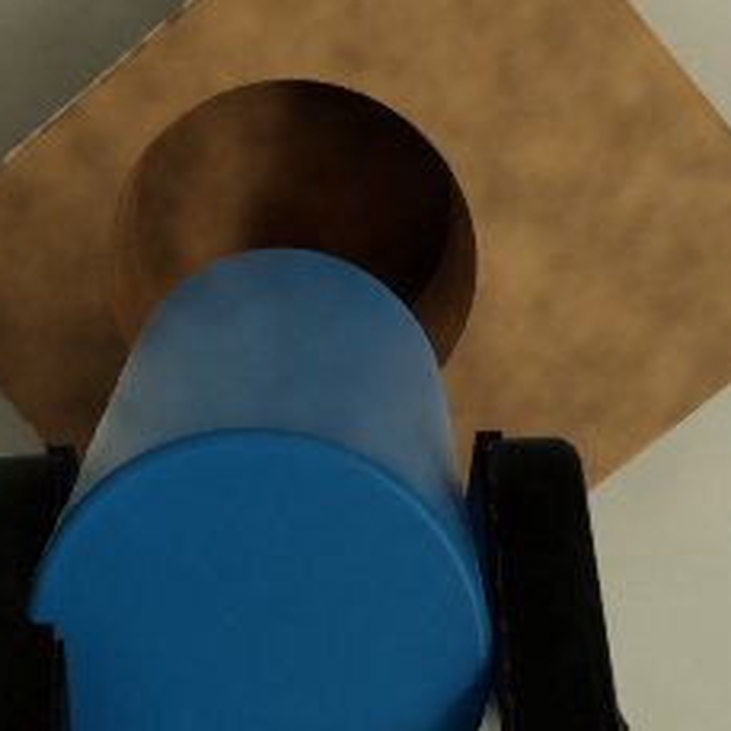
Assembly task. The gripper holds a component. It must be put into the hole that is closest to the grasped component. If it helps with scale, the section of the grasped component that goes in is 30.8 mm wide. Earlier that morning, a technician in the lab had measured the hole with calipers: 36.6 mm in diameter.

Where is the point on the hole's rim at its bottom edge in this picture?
[289, 443]
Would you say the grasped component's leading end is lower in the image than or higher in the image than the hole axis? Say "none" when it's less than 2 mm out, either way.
lower
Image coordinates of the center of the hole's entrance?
[290, 264]
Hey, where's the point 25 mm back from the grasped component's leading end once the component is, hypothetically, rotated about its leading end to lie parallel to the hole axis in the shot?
[278, 485]
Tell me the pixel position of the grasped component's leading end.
[283, 403]
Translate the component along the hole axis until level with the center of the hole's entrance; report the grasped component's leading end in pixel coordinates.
[284, 378]
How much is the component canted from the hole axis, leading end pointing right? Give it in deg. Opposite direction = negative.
-0.2
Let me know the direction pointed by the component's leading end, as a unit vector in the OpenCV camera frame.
[0.05, -0.18, 0.98]
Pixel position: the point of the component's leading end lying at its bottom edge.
[282, 556]
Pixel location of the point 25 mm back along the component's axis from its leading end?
[279, 483]
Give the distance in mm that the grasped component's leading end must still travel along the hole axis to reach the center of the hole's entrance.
Hard to tell when looking along the axis: about 0 to 18 mm. A side view would settle it.
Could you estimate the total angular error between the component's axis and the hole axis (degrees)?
0.6
